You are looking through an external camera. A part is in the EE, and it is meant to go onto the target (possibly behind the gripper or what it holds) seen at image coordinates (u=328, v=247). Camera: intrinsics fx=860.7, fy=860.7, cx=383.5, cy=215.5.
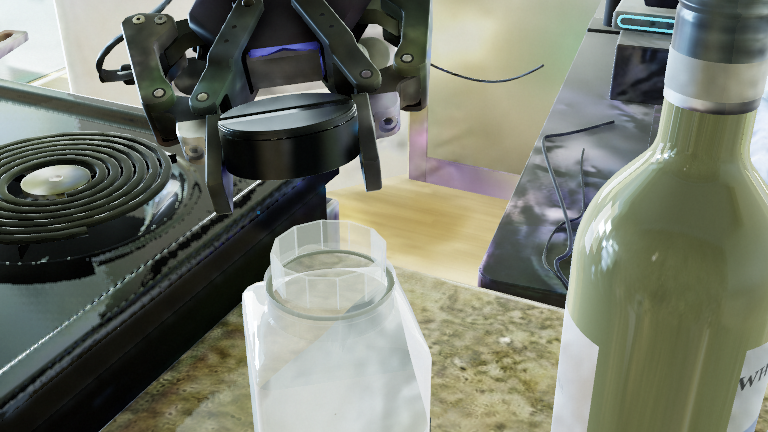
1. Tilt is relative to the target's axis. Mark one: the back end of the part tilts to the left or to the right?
left
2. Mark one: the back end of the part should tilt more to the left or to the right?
right
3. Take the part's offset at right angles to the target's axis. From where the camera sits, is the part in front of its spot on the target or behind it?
behind
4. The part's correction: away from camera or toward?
Toward the camera.
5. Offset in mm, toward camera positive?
-8 mm
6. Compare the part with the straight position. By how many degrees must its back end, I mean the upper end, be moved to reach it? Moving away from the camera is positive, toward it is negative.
-7°
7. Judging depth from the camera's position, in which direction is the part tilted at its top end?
Away from the camera's position
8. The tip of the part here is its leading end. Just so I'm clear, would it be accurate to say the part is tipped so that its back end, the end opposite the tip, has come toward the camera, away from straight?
No
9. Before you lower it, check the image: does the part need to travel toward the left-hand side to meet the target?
No
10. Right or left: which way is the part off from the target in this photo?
It's off to the left.
